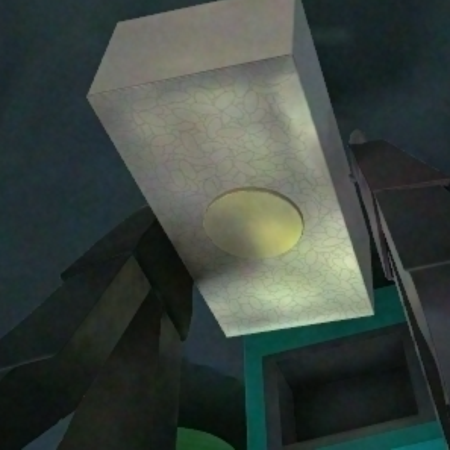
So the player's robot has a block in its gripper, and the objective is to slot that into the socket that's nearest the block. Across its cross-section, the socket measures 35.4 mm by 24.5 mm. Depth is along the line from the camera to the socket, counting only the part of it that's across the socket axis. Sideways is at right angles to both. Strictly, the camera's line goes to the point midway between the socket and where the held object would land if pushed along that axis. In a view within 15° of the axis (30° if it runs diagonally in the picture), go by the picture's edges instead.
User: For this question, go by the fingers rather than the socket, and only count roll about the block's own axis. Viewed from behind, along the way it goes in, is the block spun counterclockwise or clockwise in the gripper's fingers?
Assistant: clockwise
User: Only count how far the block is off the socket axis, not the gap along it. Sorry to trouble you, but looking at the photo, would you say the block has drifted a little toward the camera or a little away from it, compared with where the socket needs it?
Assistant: away
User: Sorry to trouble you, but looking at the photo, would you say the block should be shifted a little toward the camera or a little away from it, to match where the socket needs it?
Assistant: toward
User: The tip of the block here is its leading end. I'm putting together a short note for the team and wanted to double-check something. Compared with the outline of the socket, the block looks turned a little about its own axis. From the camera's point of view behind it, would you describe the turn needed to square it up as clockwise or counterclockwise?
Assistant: Counterclockwise
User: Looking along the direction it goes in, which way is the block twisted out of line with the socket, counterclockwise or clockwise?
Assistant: It's twisted 6° clockwise out of line.
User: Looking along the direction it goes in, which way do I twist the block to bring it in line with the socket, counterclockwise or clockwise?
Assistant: Twist it 6° counterclockwise.
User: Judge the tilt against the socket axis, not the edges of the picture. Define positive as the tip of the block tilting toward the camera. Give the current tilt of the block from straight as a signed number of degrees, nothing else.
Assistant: 2
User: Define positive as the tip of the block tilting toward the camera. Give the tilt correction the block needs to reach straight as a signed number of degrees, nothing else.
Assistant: -2
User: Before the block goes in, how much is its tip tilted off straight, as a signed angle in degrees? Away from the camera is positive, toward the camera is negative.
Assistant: -2°
